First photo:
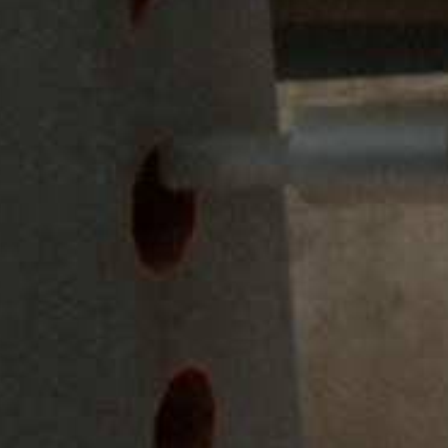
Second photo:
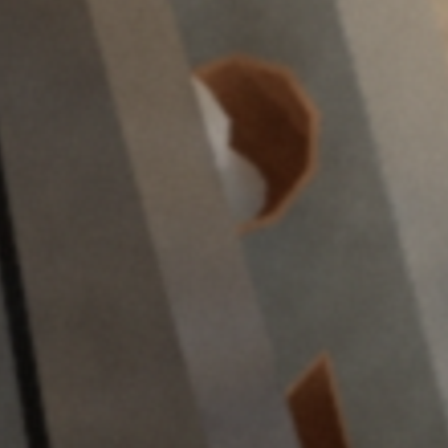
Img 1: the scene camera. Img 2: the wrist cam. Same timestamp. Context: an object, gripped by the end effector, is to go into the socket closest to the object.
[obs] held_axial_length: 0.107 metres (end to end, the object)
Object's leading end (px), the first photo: (171,164)
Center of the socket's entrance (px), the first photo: (164,206)
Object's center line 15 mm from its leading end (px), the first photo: (311,157)
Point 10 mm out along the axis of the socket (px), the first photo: (258,215)
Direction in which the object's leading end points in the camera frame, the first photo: [-0.86, 0.08, 0.51]
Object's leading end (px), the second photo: (235,194)
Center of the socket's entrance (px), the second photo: (228,145)
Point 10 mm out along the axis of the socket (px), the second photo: (178,97)
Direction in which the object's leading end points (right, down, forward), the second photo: [0.29, 0.27, 0.92]
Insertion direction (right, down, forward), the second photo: [0.33, 0.37, 0.87]
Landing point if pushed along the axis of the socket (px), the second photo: (240,198)
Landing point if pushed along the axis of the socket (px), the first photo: (161,163)
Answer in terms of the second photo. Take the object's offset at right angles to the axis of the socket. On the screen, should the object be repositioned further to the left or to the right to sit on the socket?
It should be repositioned further to the left.
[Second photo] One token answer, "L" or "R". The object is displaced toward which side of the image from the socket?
R
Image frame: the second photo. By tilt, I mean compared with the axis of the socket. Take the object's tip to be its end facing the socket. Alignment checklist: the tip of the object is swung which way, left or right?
left
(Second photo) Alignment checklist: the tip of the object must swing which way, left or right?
right
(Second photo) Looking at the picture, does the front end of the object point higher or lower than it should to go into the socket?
higher
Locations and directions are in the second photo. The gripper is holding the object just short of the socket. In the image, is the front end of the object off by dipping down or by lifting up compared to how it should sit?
up
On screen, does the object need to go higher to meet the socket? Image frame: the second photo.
Yes
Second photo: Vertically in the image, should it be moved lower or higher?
Higher
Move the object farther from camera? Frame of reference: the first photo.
Yes
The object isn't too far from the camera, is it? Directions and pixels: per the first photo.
No, it isn't.
